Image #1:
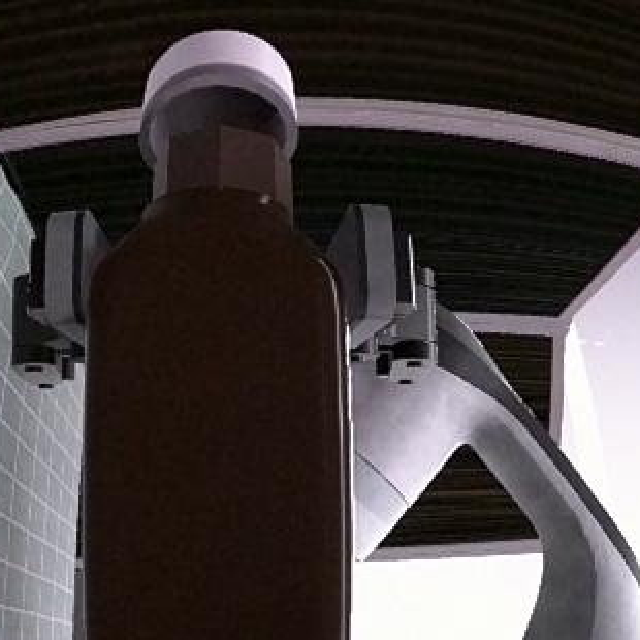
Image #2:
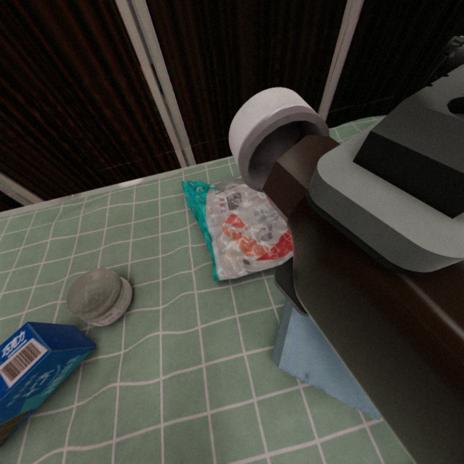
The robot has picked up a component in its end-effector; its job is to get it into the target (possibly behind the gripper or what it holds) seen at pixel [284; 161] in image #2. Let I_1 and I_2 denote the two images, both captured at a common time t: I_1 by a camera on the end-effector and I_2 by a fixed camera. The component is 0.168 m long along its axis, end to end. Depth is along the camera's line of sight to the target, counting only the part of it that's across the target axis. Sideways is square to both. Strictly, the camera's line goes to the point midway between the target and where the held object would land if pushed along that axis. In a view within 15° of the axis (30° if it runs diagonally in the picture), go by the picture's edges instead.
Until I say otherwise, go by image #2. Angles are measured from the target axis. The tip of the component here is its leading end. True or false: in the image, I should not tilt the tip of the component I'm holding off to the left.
True
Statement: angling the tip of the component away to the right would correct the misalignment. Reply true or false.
true
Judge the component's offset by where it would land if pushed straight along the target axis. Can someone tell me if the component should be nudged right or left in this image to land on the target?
It should be nudged left.
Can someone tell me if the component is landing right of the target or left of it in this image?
It's landing right of it.
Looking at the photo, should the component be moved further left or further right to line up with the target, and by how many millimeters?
Further left, 0.9 mm
